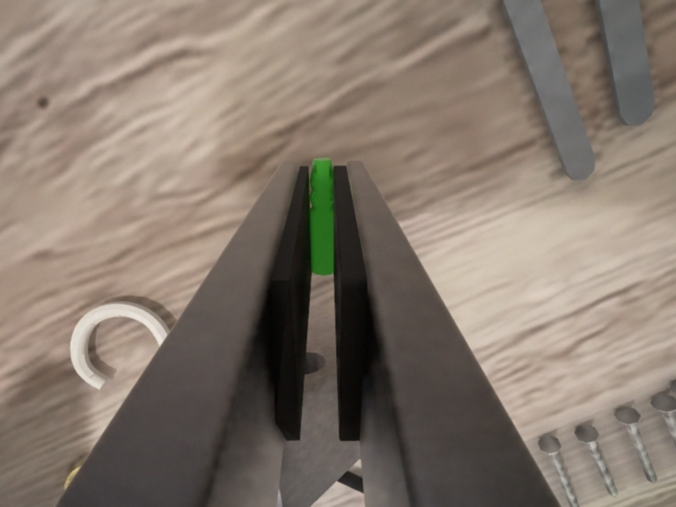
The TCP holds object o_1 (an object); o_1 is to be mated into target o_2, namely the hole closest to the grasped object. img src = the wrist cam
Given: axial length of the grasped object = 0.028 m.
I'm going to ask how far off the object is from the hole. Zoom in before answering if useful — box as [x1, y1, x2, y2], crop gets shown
[120, 110, 440, 430]
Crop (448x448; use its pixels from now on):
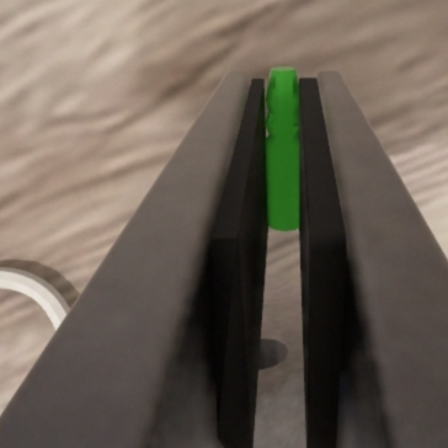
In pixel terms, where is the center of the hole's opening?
[259, 353]
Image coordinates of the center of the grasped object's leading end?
[285, 223]
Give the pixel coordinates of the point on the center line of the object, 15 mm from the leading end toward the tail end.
[284, 145]
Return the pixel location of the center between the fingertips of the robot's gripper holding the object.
[284, 153]
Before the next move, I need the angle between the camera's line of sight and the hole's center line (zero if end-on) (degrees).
59
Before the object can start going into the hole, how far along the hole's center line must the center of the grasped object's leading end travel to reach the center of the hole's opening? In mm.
16 mm
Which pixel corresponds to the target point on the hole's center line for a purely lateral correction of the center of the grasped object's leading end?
[248, 258]
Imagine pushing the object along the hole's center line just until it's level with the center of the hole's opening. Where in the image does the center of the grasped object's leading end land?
[293, 303]
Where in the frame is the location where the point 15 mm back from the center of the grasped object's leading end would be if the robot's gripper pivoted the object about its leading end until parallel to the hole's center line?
[277, 142]
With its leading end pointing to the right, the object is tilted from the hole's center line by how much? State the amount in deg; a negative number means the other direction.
-4
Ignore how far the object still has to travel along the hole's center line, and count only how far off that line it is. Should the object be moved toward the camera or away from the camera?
toward the camera
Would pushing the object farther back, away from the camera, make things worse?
Yes
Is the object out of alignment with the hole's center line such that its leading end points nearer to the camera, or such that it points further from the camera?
further
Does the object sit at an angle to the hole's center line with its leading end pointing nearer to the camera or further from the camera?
further
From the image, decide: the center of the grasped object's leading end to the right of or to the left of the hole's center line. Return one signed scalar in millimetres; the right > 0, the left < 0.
7
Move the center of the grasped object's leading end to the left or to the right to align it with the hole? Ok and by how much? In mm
7 mm left
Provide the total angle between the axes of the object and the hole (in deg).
10
